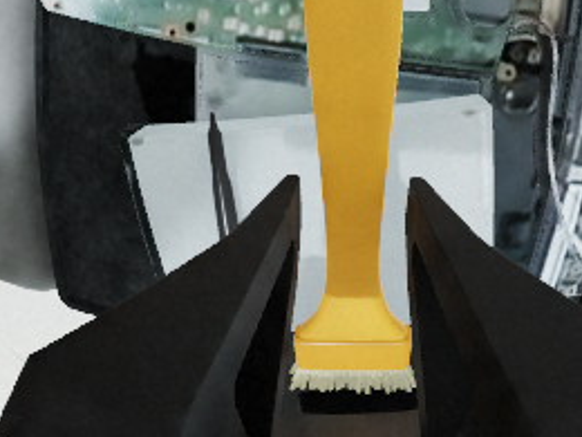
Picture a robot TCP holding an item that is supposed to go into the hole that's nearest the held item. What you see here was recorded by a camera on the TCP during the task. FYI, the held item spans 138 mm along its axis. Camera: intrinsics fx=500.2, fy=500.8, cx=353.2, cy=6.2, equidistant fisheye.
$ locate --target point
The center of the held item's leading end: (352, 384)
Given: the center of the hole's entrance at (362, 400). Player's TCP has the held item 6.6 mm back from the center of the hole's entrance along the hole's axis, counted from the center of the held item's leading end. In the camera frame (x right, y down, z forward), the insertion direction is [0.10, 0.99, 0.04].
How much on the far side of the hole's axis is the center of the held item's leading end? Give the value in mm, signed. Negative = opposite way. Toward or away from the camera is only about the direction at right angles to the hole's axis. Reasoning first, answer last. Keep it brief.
Leading end at (352, 384), hole at (362, 400)
Gap along the axis ≈ 6.6 mm
Pushed straight in, it lands at (355, 398)
Its miss has a component of 3.8 px away from the camera
Scale that way ≈ 2.18 px/mm
Offset = 3.8 / 2.18 = 1.7 mm
Answer: +1.7

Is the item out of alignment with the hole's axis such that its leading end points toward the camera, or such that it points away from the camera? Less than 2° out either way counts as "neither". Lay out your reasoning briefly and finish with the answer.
If it were straight, the item would be seen about 45° from end-on
It's seen about 35° from end-on
Its back end leans 45 - 35 = 10° toward the camera, so its leading end points away from the camera
Answer: Away
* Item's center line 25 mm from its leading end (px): (353, 334)
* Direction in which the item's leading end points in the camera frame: [0.00, 0.98, 0.20]
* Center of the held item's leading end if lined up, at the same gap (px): (360, 387)
